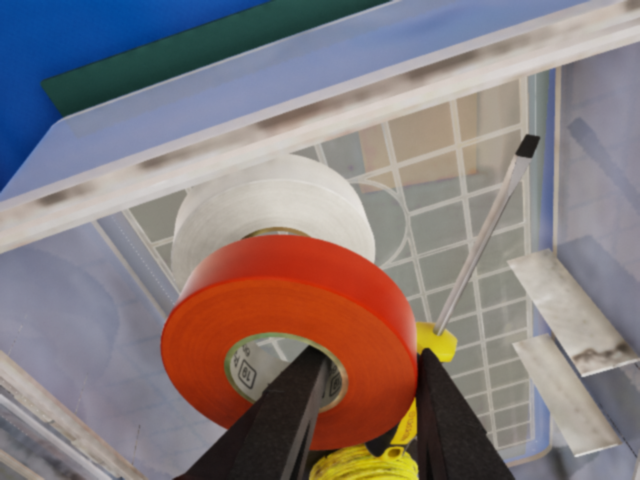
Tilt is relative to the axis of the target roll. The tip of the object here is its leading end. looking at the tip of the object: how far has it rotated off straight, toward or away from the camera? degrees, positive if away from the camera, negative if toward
+3°
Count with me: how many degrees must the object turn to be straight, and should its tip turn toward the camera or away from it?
3 degrees, toward the camera.
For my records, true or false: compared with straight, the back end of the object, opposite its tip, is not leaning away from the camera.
True
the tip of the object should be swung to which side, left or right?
left
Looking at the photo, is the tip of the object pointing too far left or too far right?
It's pointing too far right.
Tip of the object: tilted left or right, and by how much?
Right by 16°
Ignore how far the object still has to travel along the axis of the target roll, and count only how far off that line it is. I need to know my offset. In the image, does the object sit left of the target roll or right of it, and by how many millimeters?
Right of it, 4 mm
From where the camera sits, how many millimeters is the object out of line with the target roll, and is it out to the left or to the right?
4 mm, to the right
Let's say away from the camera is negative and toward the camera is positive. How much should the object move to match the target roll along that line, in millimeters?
+1 mm
